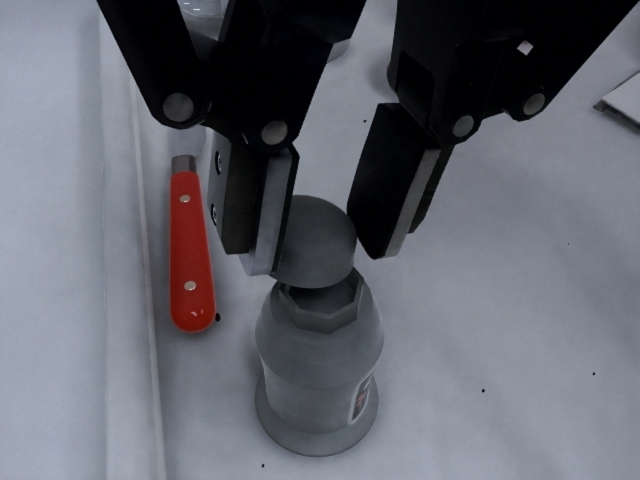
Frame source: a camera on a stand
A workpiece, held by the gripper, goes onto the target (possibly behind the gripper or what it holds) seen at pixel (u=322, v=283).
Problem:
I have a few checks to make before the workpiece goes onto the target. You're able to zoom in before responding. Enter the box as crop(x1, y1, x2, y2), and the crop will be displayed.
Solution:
crop(190, 150, 420, 380)
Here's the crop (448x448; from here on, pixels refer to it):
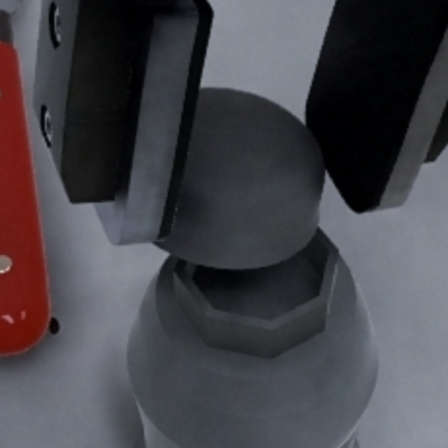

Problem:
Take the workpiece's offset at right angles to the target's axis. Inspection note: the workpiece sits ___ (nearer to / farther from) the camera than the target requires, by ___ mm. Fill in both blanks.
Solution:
Farther from, 7 mm

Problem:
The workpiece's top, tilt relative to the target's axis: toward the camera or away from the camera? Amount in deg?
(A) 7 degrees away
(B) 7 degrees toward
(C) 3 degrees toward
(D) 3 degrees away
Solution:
A

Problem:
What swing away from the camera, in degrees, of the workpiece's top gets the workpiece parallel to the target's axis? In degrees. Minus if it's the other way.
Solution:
-7

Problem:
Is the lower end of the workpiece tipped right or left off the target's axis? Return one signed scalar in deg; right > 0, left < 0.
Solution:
-10

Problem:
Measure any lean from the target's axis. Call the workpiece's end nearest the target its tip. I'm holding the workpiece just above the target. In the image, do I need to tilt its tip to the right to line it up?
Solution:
Yes

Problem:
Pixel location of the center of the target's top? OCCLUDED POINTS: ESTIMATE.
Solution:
[257, 260]

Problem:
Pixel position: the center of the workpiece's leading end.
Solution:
[218, 193]

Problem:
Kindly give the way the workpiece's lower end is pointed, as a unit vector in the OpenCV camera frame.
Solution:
[-0.20, 0.74, 0.64]

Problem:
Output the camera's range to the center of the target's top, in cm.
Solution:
16.7 cm

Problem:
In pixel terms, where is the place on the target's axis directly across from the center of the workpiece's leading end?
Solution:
[258, 233]

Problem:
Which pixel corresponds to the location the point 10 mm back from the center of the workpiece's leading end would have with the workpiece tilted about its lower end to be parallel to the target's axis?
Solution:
[219, 145]

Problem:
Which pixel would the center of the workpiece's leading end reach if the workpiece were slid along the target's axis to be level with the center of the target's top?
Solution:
[218, 220]
